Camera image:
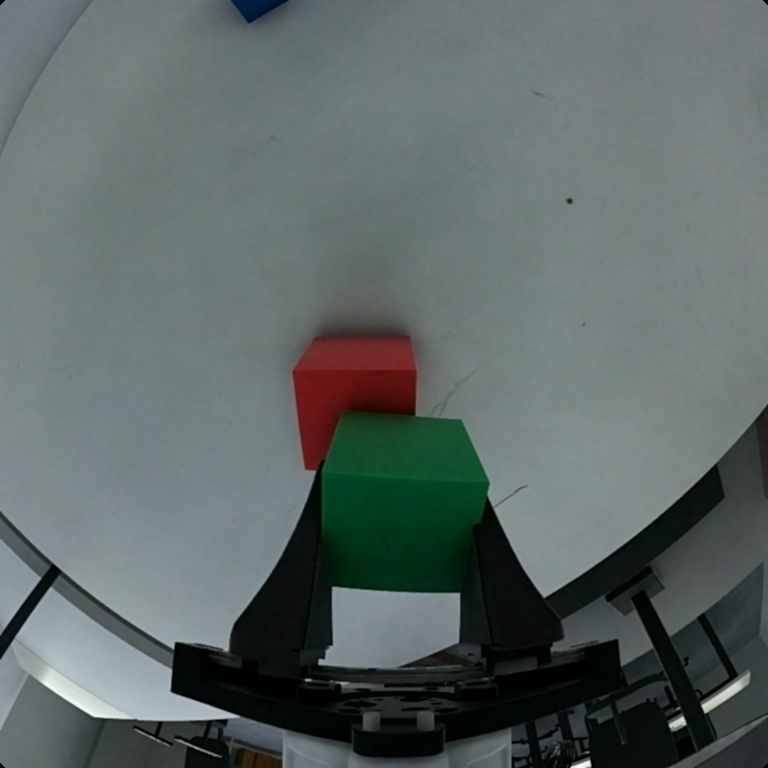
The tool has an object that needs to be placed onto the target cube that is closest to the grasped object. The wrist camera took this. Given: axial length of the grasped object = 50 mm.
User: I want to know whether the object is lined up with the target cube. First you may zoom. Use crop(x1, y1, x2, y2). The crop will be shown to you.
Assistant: crop(170, 310, 500, 640)
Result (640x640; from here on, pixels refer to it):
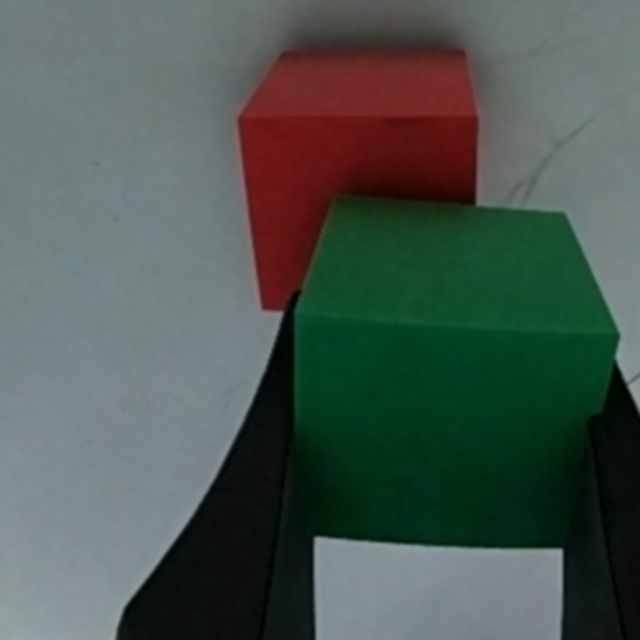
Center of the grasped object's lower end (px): x=440, y=304
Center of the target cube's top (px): x=360, y=222
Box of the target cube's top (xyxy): [235, 114, 480, 314]
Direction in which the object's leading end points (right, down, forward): [0.02, -0.29, 0.96]
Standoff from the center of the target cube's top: 3.9 mm
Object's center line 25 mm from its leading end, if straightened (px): x=442, y=378
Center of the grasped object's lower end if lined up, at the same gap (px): x=359, y=231
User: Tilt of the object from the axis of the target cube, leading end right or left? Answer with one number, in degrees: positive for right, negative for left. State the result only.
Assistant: 1
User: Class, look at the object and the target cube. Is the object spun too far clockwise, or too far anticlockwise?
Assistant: clockwise
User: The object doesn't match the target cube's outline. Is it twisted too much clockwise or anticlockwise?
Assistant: clockwise
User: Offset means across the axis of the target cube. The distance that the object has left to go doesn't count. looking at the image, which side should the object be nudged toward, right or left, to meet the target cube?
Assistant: left
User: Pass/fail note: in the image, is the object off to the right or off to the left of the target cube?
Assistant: Off to the right
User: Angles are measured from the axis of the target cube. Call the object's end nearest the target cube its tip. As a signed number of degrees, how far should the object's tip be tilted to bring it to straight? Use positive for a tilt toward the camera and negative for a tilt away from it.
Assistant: +6°
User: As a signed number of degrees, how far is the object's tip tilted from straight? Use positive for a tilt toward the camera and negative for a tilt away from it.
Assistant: -6°
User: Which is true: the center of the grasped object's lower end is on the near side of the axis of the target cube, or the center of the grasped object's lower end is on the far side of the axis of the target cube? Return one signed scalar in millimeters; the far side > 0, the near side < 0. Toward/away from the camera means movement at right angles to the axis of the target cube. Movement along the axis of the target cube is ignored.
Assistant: 17.8
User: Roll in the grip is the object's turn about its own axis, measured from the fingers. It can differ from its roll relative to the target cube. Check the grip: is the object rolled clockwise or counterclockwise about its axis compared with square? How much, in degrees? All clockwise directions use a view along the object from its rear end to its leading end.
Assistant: 5 degrees clockwise
